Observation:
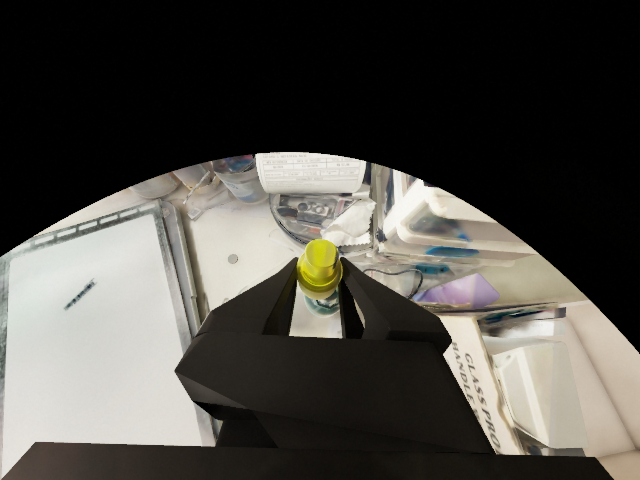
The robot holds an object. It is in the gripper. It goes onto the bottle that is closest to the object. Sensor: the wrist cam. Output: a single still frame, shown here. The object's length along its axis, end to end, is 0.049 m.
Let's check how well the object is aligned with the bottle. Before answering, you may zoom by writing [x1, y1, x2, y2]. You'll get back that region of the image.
[260, 220, 360, 320]
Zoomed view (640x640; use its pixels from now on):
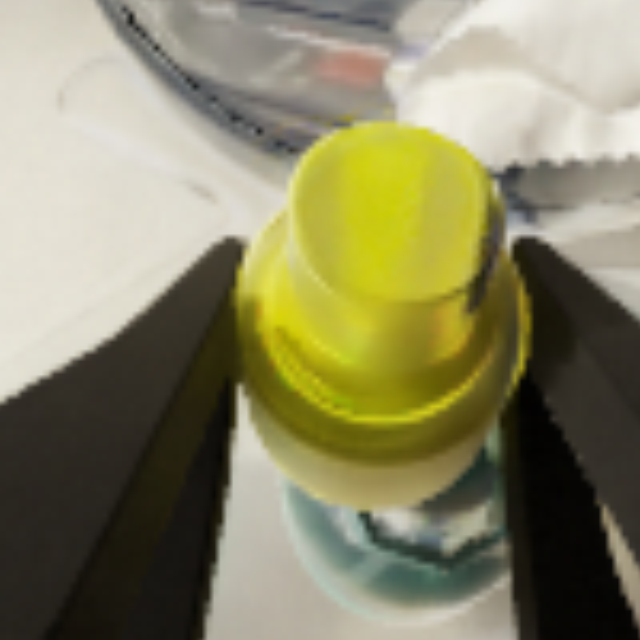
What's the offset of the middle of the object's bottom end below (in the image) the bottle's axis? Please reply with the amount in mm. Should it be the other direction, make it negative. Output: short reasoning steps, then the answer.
Leading end at (369, 378), bottle at (438, 461)
Gap along the axis ≈ 9.0 mm
Pushed straight on, it lands at (366, 390)
Its miss has a component of 70.6 px toward the top of the picture
Scale that way ≈ 8.69 px/mm
Offset = 70.6 / 8.69 = 8.1 mm
=> -8.1
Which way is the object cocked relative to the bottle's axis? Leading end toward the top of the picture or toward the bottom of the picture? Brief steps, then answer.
Leading end at (369, 378)
30 mm back along its center line: (383, 291)
If it were straight, that would be at (385, 323)
The difference has a component of 32.6 px toward the top of the picture
At about 11.07 px/mm, that's 32.6 / 11.07 = 2.9 mm
Its tail end leans asin(2.9 / 30) = 6° that way, so its leading end points toward the bottom of the picture
=> down
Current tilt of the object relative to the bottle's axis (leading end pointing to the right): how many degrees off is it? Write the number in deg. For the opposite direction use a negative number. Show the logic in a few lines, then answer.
Leading end at (369, 378)
30 mm back along its center line: (383, 291)
If it were straight, that would be at (385, 323)
The difference has a component of 1.5 px to the left
At about 11.19 px/mm, that's 1.5 / 11.19 = 0.1 mm
Its tail end leans asin(0.1 / 30) = 0° that way
=> 0
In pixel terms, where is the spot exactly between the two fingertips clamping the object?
(375, 285)
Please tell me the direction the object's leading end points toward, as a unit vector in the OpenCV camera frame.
[-0.05, 0.44, 0.90]
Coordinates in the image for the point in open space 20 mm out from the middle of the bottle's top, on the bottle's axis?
(457, 442)
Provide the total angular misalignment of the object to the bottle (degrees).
6
